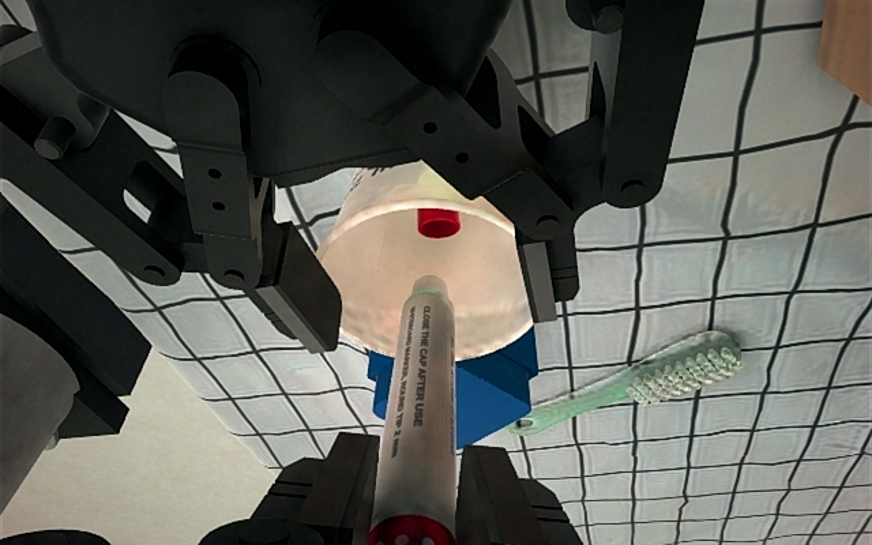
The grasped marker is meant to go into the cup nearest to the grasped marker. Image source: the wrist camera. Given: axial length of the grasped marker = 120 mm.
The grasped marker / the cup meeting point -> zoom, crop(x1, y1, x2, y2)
crop(210, 130, 600, 520)
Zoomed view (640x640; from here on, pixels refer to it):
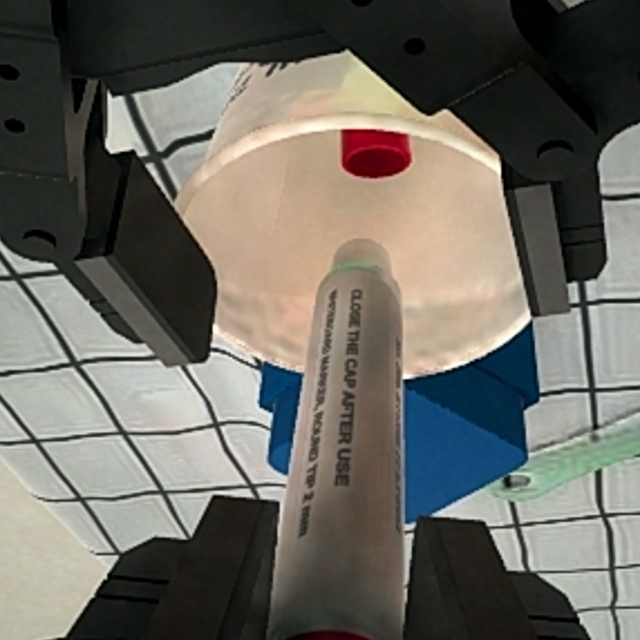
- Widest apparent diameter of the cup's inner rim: 365 px
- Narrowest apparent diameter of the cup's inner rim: 245 px
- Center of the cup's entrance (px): (361, 268)
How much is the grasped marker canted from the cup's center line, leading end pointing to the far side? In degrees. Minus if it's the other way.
20
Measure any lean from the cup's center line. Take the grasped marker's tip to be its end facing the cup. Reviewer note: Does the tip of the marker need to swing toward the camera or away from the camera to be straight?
The tip needs to swing 20° toward the camera.
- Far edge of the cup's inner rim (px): (355, 376)
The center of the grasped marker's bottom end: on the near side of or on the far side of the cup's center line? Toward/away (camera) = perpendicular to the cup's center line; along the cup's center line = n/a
Near side
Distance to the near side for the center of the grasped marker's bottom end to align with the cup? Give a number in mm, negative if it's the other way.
-4.7
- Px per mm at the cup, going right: 5.2
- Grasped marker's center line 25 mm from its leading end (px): (356, 332)
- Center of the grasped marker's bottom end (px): (361, 263)
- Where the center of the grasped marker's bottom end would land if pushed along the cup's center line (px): (362, 251)
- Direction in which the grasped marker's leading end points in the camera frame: [0.03, -0.43, 0.90]
